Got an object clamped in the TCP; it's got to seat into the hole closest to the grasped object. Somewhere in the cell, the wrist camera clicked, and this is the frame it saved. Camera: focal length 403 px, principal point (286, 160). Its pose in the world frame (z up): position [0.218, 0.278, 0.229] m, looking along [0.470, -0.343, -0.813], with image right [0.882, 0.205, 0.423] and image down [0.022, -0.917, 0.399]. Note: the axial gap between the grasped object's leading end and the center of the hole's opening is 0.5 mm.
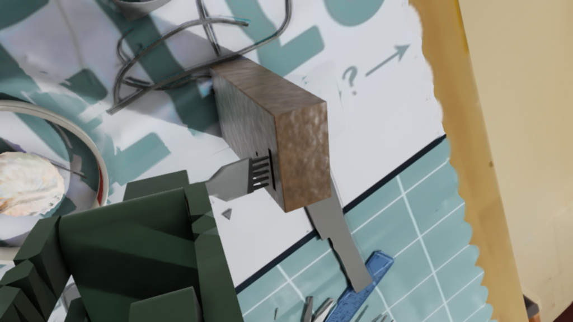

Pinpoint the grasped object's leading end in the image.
(269, 170)

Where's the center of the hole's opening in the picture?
(272, 170)

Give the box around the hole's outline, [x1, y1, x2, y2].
[267, 147, 276, 192]

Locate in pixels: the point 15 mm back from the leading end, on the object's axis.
(237, 180)

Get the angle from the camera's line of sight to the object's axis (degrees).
72.4 degrees

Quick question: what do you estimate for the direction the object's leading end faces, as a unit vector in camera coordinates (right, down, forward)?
[0.90, -0.27, 0.35]

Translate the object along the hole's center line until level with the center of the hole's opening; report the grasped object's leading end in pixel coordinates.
(270, 170)

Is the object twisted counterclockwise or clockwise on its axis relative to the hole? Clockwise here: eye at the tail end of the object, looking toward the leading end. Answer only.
Clockwise

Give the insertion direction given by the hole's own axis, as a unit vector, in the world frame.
[0.95, 0.33, 0.00]

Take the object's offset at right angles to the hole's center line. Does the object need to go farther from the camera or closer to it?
Closer to the camera, by 3.1 mm.

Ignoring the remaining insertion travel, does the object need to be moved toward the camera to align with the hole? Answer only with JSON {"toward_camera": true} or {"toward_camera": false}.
{"toward_camera": true}

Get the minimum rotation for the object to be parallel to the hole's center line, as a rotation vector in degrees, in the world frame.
[0, -1, 1]

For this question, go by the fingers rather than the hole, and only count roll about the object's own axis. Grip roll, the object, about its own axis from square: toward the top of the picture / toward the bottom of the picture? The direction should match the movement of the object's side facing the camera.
Down

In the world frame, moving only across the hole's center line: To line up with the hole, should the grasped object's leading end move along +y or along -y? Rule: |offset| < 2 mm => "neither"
neither
